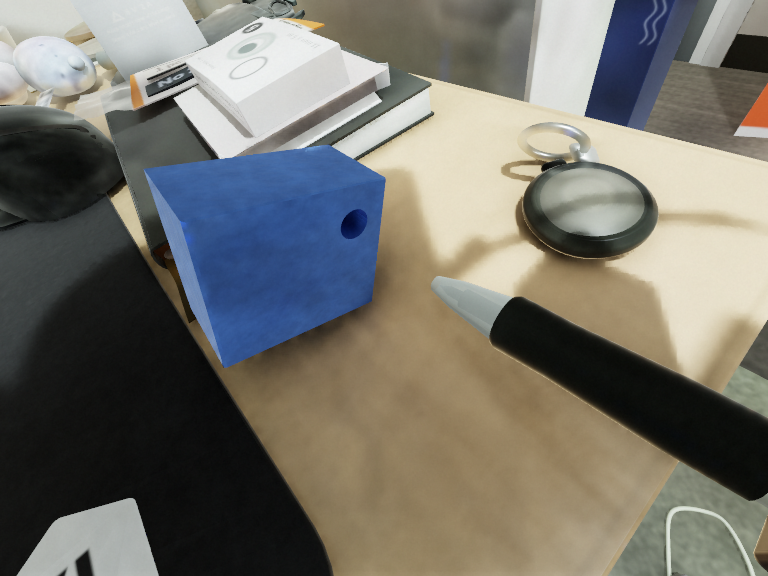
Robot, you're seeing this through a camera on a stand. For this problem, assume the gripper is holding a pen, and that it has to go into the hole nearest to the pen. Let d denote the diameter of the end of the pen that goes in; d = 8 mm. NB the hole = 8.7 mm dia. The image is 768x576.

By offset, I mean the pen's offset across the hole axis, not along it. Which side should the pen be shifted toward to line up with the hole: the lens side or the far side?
the lens side
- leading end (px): (435, 283)
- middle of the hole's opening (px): (354, 224)
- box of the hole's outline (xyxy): [340, 209, 367, 239]
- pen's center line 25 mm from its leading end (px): (543, 341)
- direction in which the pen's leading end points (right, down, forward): [-0.69, -0.43, 0.58]
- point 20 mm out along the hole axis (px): (404, 262)
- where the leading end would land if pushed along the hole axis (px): (358, 225)
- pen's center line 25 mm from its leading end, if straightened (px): (533, 356)
